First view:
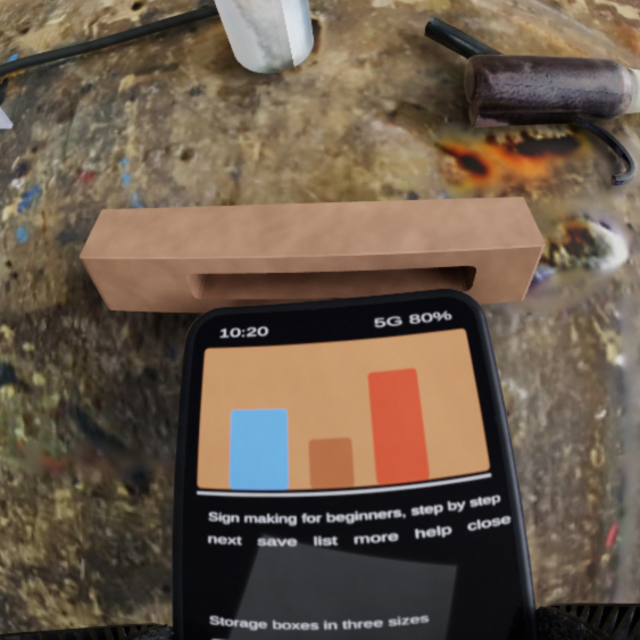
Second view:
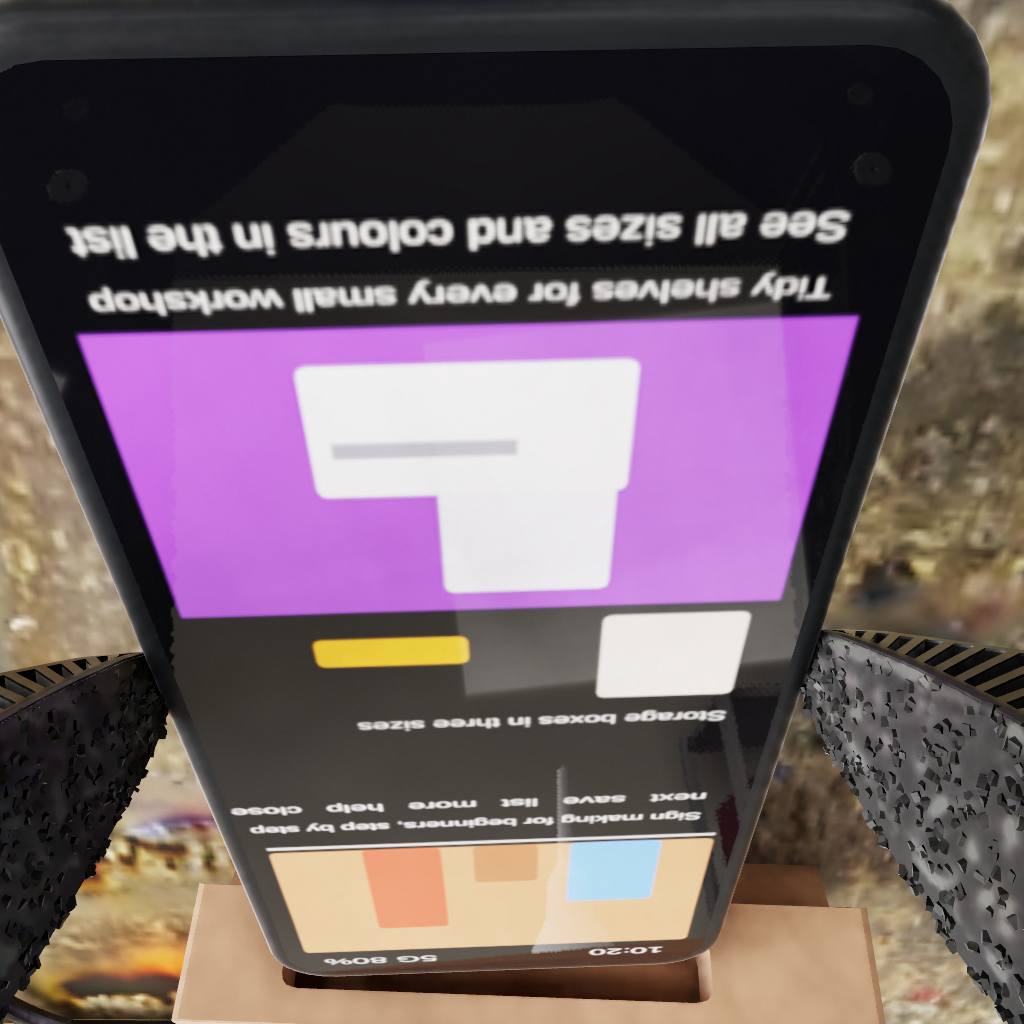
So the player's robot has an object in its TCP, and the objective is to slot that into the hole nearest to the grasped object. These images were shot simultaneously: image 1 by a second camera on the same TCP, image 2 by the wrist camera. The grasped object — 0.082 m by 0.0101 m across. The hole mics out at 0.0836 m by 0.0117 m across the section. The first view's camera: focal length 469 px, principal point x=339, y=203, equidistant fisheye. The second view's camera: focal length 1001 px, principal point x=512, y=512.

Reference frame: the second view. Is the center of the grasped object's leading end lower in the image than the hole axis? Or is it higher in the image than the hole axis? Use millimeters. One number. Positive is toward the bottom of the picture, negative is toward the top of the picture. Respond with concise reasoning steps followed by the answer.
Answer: Leading end at x=496, y=947, hole at x=497, y=962
Gap along the axis ≈ 5.8 mm
Pushed straight in, it lands at x=496, y=954
Its miss has a component of 8.7 px toward the top of the picture
Scale that way ≈ 5.48 px/mm
Offset = 8.7 / 5.48 = 1.6 mm
So: -1.6
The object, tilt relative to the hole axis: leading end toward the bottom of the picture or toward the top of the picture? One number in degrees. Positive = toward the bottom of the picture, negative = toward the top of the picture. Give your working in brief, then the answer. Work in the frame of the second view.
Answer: Leading end at x=496, y=947
50 mm back along its center line: x=491, y=816
If it were straight, that would be at x=498, y=875
The difference has a component of 60.1 px toward the top of the picture
At about 6.56 px/mm, that's 60.1 / 6.56 = 9.2 mm
Its rear end leans asin(9.2 / 50) = 11° that way, so its leading end points toward the bottom of the picture
So: 11
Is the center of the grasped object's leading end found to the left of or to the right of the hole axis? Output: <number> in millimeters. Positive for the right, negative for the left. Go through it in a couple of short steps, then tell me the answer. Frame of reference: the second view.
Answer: Leading end at x=496, y=947, hole at x=497, y=962
Gap along the axis ≈ 5.8 mm
Pushed straight in, it lands at x=496, y=954
Its miss has a component of 1.1 px to the left
Scale that way ≈ 5.1 px/mm
Offset = 1.1 / 5.1 = 0.2 mm
So: -0.2
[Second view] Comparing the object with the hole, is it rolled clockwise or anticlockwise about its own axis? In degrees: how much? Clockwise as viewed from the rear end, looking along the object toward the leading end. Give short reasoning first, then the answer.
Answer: Across its leading end, its midline runs from x=311, y=954 to x=681, y=940
Matched to the hole, that would run from x=312, y=942 to x=682, y=953
So it's rolled about 4° anticlockwise
So: Anticlockwise, 4 degrees
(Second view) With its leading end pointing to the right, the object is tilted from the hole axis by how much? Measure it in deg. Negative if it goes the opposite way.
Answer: 1
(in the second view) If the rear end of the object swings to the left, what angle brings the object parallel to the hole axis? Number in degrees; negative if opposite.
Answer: -1
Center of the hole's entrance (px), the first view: x=331, y=285
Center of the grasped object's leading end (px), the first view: x=332, y=304
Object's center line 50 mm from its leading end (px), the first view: x=342, y=487
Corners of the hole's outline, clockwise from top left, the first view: x=184, y=273, x=478, y=265, x=470, y=291, x=193, y=299
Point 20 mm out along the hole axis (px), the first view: x=332, y=344
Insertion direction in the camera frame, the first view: [-0.02, -0.64, 0.77]
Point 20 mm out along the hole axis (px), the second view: x=498, y=939
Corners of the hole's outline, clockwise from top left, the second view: x=289, y=923, x=709, y=939, x=713, y=1003, x=279, y=987
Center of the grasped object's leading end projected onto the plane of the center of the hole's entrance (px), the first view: x=332, y=288
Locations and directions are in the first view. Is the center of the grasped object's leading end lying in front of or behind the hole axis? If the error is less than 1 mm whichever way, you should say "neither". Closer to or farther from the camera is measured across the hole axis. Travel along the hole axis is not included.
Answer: Behind
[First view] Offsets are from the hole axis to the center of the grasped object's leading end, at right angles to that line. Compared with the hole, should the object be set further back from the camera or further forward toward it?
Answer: Further forward
